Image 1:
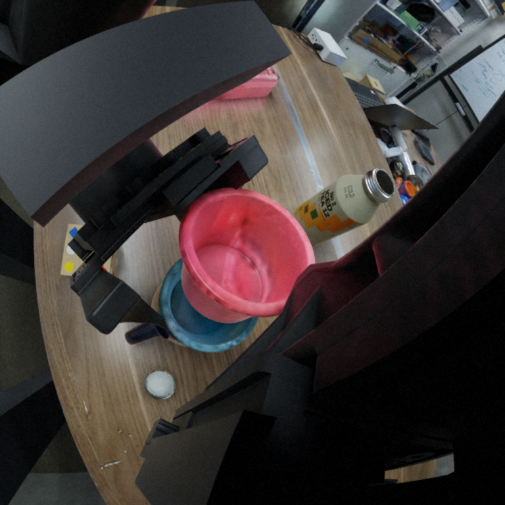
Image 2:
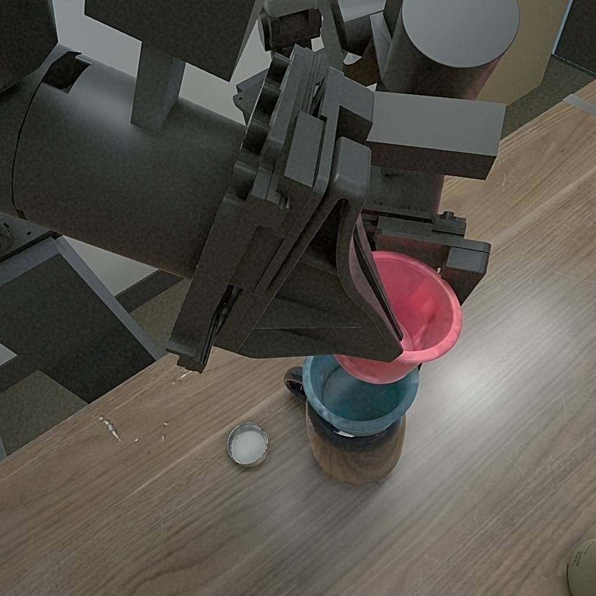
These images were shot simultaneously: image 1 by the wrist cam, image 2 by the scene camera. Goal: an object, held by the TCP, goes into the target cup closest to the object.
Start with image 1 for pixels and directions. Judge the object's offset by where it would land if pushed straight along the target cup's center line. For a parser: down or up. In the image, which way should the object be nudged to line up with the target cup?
down

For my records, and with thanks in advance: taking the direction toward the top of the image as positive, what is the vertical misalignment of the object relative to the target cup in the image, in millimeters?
+9.4 mm

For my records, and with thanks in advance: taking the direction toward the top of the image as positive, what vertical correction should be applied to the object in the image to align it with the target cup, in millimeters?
-9.4 mm

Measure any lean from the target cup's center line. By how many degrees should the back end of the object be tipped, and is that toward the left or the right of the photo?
3°, toward the left.

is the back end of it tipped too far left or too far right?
right

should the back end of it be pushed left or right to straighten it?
left

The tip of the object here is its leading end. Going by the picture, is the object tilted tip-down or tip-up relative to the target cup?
tip-down

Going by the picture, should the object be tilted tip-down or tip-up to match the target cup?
tip-up

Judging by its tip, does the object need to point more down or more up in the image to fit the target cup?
up

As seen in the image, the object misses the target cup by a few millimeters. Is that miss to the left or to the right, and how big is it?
To the left, 1.1 mm

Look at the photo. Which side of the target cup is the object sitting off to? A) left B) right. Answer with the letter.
A

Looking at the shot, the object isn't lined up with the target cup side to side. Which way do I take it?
Right
